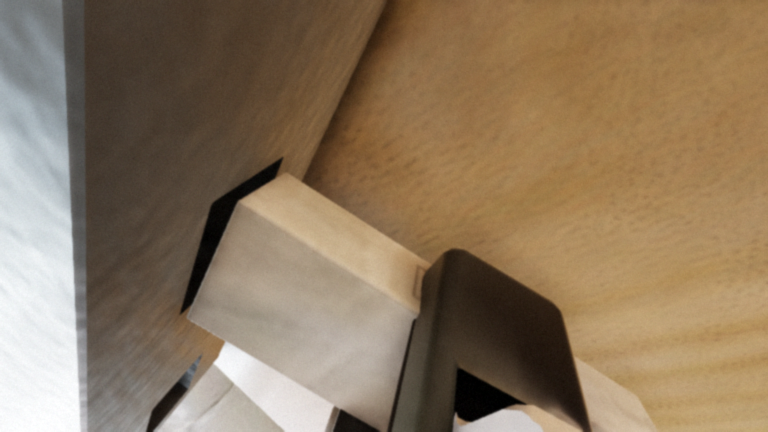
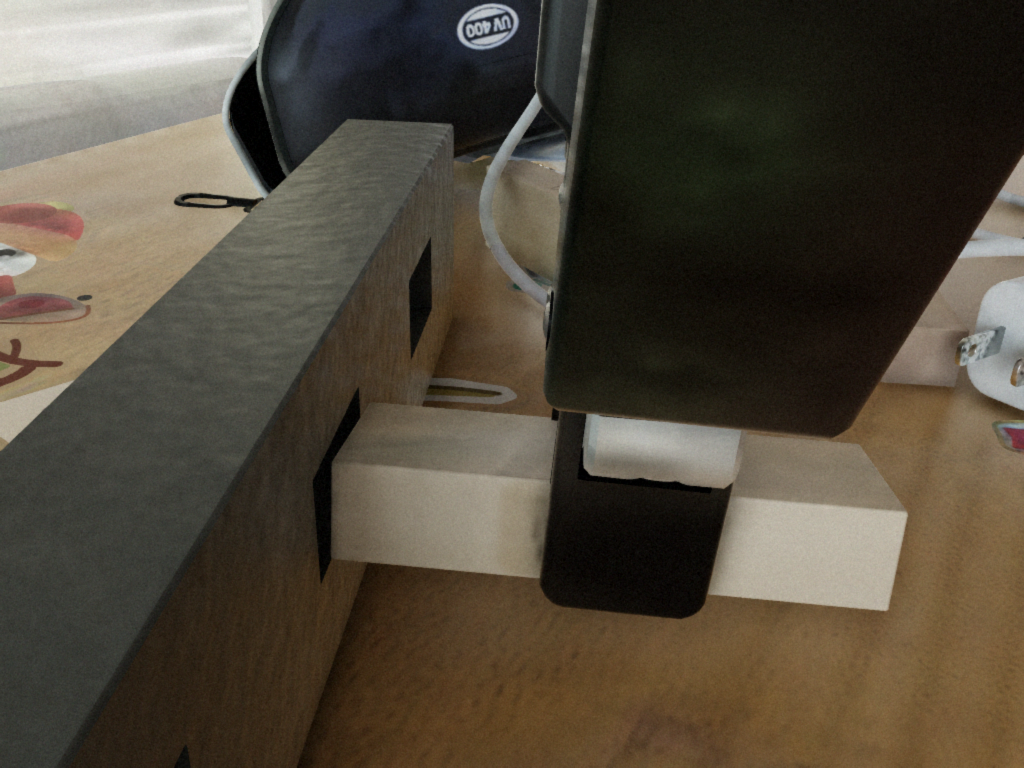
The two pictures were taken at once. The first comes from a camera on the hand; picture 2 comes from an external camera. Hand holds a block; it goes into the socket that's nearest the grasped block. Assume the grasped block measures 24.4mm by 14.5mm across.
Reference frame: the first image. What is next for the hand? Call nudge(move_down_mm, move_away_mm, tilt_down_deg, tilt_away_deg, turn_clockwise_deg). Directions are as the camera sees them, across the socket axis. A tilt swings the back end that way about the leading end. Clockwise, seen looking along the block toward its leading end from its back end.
nudge(-0.3, 0.7, 1, -1, -9)
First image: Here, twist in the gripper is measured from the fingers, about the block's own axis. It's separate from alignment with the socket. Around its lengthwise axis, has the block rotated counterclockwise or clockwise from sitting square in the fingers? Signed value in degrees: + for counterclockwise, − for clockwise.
-11
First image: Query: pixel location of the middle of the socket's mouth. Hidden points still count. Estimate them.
[231, 236]
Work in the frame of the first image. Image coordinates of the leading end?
[236, 242]
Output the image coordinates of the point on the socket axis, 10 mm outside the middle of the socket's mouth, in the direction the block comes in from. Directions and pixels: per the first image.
[282, 269]
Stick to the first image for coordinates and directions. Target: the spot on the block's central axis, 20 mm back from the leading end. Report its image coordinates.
[341, 306]
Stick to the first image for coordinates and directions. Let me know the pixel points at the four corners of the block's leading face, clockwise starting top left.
[236, 200], [285, 170], [236, 270], [184, 318]
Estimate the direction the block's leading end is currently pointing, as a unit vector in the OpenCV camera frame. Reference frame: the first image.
[-0.84, -0.54, -0.07]
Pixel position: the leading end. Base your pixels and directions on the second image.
[351, 475]
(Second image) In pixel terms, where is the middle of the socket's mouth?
[340, 479]
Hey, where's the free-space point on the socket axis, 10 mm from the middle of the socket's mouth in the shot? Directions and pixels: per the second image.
[409, 484]
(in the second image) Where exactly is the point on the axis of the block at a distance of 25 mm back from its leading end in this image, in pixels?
[523, 490]
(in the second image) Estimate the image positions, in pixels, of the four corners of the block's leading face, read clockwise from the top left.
[369, 401], [367, 487], [329, 560], [330, 461]
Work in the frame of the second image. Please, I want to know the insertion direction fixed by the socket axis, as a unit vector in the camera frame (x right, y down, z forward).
[-1.00, -0.06, 0.06]
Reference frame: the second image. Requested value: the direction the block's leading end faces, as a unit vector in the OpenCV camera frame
[-1.00, -0.08, 0.05]
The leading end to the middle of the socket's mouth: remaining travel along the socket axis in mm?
1 mm
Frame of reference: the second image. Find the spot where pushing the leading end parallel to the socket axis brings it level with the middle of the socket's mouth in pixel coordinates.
[341, 474]
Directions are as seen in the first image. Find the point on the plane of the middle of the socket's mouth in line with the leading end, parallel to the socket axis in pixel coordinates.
[229, 237]
